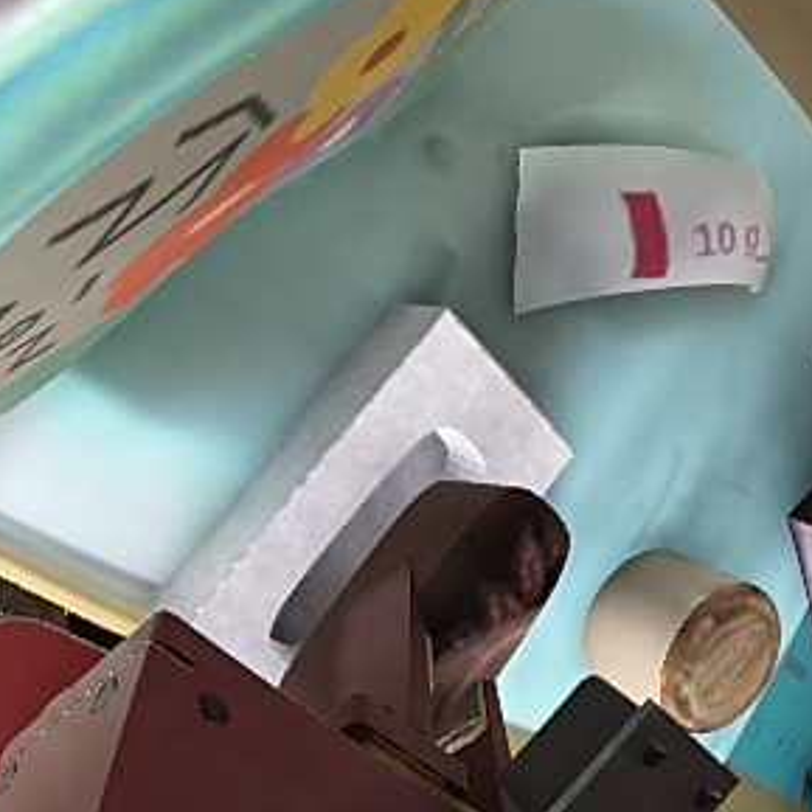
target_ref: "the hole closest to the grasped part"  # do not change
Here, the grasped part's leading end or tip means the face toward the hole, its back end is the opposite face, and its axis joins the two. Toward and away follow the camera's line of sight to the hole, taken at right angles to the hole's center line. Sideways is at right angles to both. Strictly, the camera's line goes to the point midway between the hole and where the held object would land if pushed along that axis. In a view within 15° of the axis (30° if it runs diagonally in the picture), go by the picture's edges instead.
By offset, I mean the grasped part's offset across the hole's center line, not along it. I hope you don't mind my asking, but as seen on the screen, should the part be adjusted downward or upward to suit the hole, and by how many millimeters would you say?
Upward, 12.4 mm

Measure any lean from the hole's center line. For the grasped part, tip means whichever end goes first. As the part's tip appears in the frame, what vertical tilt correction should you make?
Tip tilted up

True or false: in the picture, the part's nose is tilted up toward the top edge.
False

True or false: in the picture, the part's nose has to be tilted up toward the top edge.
True

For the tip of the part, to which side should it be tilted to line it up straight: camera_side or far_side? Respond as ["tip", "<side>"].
["tip", "camera_side"]

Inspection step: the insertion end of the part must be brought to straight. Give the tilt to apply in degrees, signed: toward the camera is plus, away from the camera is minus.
7.5°
